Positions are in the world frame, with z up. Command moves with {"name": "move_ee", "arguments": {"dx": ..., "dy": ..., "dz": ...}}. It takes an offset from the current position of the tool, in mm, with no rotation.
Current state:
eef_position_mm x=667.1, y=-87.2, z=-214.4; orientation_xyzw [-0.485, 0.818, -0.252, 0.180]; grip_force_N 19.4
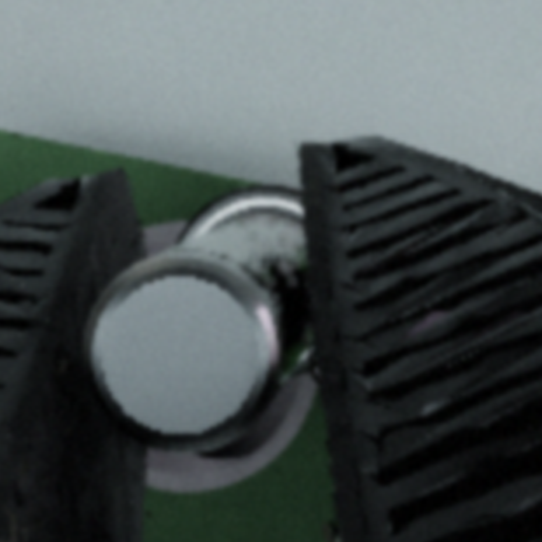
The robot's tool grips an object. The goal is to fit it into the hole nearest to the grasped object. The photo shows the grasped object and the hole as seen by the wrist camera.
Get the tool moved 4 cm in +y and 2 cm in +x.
{"name": "move_ee", "arguments": {"dx": 20.0, "dy": 40.0, "dz": 0.0}}
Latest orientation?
[-0.485, 0.818, -0.252, 0.180]
